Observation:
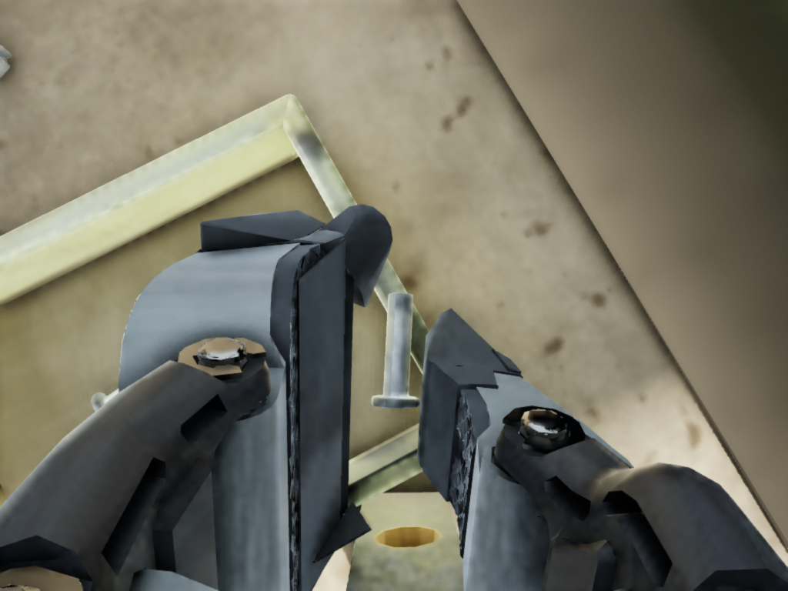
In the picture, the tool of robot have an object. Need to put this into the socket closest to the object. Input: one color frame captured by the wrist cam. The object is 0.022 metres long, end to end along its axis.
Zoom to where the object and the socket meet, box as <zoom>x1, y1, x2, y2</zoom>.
<zoom>160, 221, 530, 591</zoom>
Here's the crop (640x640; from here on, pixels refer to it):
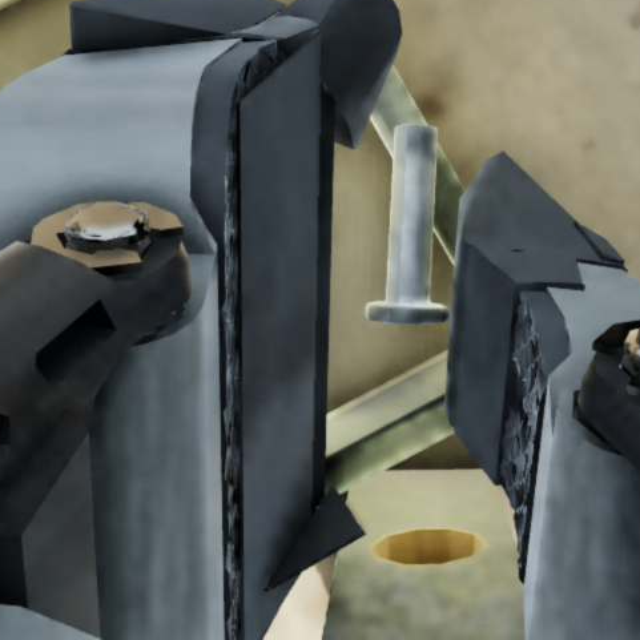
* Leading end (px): (406, 320)
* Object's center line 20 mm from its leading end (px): (415, 146)
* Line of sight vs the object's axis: 84°
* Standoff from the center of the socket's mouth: 25.4 mm
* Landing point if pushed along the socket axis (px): (410, 548)
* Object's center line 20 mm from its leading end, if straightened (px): (404, 146)
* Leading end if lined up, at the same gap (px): (424, 319)
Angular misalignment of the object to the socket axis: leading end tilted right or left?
Left
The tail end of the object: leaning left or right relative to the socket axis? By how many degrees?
Right, 4°
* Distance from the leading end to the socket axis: 2.2 mm
